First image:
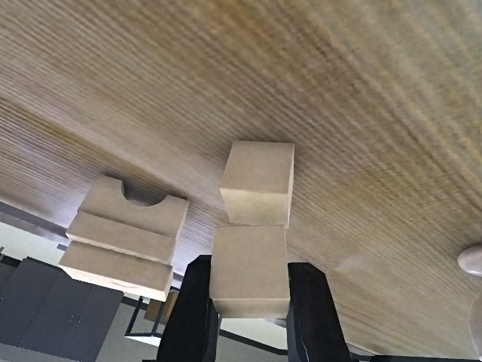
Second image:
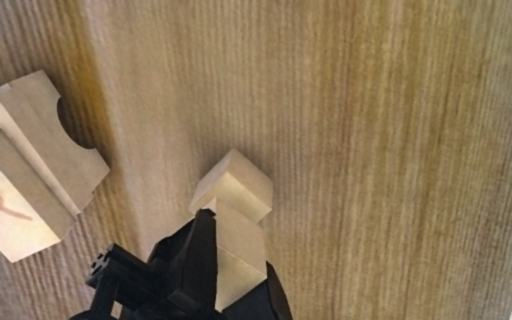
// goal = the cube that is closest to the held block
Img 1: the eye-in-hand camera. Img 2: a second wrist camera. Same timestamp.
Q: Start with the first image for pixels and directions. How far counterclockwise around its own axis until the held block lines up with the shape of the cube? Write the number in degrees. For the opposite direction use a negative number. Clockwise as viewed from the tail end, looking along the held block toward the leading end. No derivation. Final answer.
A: 1.0
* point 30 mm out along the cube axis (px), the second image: (221, 248)
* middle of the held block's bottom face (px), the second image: (219, 230)
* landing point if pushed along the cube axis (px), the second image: (222, 215)
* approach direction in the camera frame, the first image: [0.19, -0.78, 0.59]
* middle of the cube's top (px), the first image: (255, 210)
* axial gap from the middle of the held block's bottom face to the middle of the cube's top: 12.3 mm
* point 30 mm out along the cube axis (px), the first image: (243, 274)
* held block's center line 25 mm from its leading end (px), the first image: (251, 297)
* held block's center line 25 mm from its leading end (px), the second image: (218, 271)
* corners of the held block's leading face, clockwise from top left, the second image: (174, 232), (216, 195), (263, 228), (222, 261)
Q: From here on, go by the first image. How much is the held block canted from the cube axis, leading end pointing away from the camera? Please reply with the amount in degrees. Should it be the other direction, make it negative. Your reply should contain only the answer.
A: 0.9
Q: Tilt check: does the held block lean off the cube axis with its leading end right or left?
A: left
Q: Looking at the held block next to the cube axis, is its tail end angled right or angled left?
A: right
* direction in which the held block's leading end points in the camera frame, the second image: [-0.06, -0.53, 0.85]
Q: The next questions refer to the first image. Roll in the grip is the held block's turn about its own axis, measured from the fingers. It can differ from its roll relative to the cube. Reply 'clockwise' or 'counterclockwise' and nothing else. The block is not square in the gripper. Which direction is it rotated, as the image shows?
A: counterclockwise
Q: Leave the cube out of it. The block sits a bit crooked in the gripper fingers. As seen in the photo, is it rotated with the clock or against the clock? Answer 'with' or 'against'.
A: against
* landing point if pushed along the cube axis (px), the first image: (256, 216)
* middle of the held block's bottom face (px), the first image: (251, 239)
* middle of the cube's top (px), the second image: (229, 210)
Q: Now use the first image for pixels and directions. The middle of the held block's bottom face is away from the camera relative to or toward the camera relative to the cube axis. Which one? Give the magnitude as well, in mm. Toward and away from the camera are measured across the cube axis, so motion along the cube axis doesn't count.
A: away, 4.9 mm
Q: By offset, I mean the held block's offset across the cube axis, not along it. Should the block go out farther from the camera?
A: No
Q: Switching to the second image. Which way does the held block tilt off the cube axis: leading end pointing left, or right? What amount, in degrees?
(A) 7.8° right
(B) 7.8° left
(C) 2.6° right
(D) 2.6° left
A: B
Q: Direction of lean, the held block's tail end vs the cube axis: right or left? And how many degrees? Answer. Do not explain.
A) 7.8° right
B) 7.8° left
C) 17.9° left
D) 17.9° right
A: A
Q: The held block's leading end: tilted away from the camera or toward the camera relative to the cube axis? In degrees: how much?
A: toward, 5.7°
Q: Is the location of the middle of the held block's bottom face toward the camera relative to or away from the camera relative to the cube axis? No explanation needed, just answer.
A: away
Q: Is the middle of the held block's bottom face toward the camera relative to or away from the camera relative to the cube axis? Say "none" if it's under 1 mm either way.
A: away
